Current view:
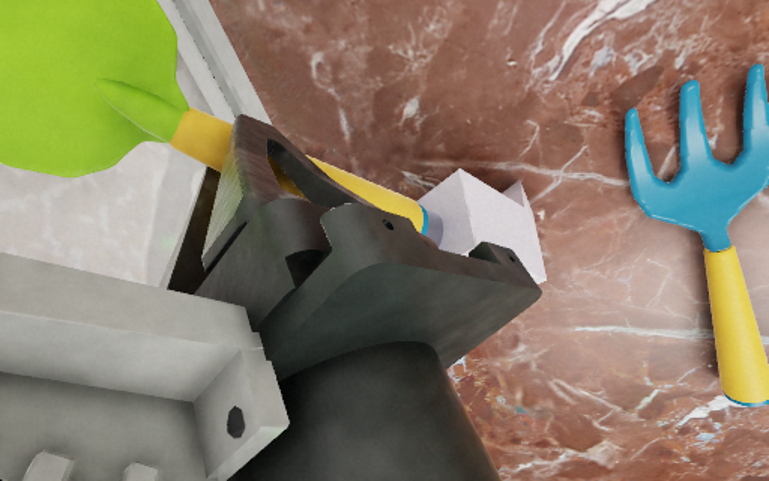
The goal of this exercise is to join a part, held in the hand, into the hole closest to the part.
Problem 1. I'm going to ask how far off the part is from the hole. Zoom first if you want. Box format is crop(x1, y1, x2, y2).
crop(220, 80, 470, 330)
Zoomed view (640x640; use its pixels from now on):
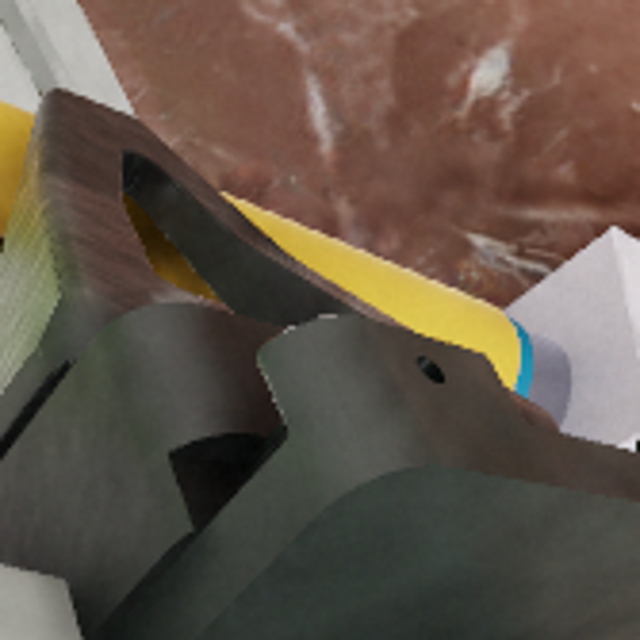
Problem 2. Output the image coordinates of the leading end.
(484, 388)
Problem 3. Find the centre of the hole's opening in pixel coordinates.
(514, 405)
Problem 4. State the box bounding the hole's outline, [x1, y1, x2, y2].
[463, 333, 571, 479]
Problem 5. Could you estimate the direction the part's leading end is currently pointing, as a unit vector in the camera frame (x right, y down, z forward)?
[0.75, 0.32, 0.57]
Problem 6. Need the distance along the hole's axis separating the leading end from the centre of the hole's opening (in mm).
10.8 mm
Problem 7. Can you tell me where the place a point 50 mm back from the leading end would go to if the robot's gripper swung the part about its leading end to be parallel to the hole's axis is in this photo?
(245, 281)
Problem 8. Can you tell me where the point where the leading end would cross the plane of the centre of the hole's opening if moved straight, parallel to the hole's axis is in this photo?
(527, 408)
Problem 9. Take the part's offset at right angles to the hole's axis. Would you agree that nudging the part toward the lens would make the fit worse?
Yes
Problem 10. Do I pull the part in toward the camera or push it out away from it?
Push it out away from the camera, 3.7 mm.
